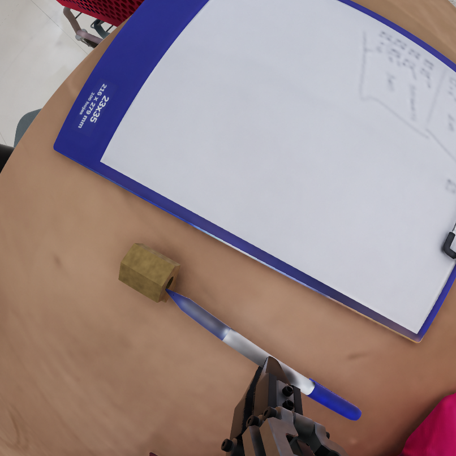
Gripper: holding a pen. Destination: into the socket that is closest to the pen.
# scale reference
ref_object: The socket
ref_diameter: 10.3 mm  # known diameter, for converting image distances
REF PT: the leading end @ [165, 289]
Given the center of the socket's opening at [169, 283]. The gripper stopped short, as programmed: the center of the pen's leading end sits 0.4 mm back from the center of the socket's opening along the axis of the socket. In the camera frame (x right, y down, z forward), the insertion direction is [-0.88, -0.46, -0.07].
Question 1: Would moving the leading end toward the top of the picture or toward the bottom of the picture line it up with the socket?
Up
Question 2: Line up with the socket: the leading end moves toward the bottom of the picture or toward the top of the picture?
Up
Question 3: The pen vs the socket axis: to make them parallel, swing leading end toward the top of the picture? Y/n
No
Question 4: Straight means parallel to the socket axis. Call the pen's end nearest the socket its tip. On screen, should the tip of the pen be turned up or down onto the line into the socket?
down
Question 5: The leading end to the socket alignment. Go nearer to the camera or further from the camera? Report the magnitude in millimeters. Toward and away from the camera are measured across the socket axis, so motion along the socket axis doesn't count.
Can't tell exactly from this view: probably between 6 mm nearer and 7 mm further. I'd look again from closer, or from another side.
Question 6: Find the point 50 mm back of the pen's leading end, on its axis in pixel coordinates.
[229, 336]
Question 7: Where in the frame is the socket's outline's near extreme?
[167, 282]
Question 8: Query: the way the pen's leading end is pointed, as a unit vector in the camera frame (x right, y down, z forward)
[-0.81, -0.59, -0.04]
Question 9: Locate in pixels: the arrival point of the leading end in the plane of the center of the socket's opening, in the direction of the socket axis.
[165, 288]
